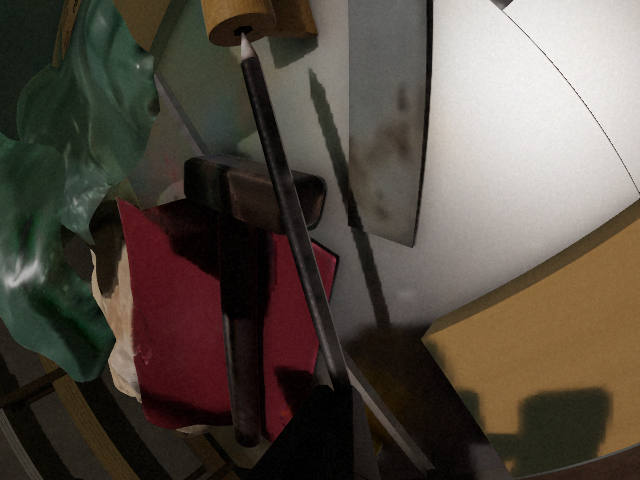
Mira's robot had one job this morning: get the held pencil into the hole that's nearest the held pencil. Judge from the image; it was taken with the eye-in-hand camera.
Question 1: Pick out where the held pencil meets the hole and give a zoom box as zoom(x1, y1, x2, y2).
zoom(160, 0, 300, 140)
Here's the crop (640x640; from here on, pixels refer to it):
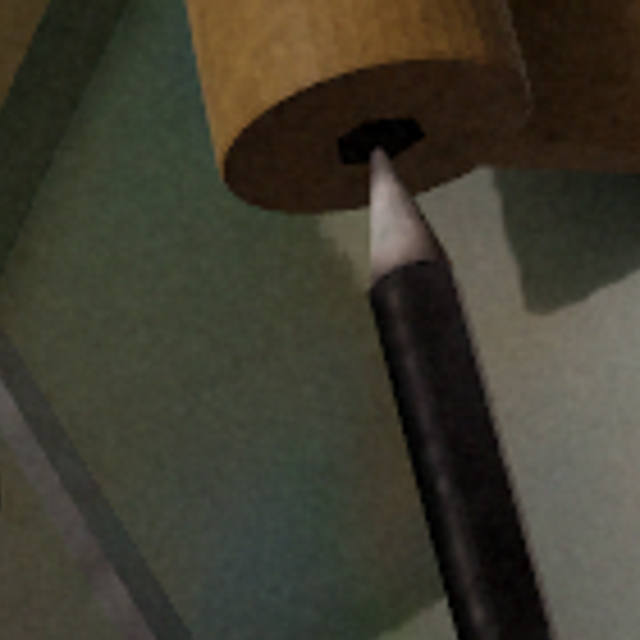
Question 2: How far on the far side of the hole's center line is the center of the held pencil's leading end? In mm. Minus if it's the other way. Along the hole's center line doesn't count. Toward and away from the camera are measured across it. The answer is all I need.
-9
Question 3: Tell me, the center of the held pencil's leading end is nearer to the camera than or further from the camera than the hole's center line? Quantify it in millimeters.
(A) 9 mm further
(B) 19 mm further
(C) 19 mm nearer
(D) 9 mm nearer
D
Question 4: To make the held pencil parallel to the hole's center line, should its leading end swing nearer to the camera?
Yes
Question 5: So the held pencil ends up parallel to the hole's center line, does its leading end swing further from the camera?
No
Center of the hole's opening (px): (377, 141)
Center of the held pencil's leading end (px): (378, 151)
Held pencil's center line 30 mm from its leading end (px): (466, 486)
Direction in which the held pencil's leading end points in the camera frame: [-0.27, -0.96, -0.12]
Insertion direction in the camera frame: [-0.25, -0.95, -0.19]
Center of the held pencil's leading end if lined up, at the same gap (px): (390, 198)
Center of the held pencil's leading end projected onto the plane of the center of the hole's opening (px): (364, 91)
